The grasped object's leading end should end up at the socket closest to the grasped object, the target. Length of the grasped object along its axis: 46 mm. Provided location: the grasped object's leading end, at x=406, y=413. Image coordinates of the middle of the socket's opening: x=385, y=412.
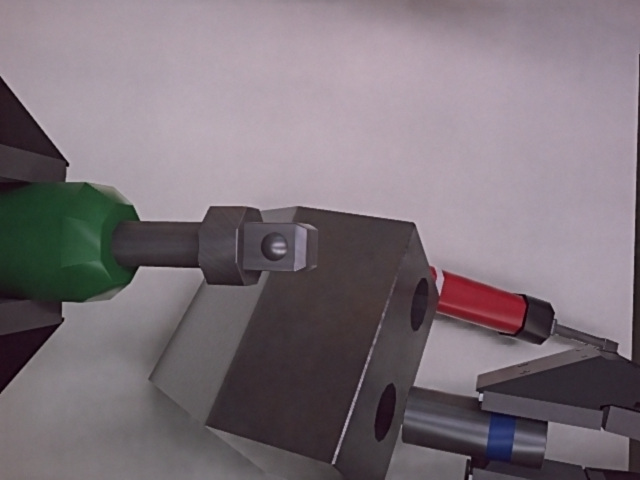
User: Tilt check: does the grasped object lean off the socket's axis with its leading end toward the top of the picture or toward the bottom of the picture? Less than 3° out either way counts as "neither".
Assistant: Down
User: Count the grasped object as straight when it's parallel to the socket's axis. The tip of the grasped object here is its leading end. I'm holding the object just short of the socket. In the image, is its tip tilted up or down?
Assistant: Down
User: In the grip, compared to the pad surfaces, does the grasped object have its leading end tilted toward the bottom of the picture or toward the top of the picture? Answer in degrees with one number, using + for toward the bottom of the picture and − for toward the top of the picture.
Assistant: -0.1
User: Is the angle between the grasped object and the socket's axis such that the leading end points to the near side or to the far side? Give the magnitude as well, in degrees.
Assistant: Near side, 9.2°
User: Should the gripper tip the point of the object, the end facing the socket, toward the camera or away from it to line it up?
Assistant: Away from it
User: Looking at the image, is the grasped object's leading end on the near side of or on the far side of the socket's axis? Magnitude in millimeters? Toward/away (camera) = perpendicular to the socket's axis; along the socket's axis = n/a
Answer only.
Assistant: Far side, 4.5 mm
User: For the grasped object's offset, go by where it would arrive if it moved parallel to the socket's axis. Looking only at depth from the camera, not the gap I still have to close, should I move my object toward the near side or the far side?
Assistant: Toward the near side.
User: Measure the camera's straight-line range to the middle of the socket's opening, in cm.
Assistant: 25.5 cm
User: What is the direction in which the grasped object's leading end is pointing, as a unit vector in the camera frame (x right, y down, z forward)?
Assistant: [-0.96, -0.13, 0.26]
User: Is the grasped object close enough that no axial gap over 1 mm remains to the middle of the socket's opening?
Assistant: No
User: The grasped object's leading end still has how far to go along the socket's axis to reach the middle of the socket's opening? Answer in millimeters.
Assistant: 6.1 mm
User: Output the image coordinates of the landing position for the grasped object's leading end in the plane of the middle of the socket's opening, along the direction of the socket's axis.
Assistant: x=390, y=409
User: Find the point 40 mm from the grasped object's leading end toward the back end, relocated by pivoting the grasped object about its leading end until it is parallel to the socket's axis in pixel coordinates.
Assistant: x=523, y=444
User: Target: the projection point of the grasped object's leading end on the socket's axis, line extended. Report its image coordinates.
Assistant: x=402, y=416
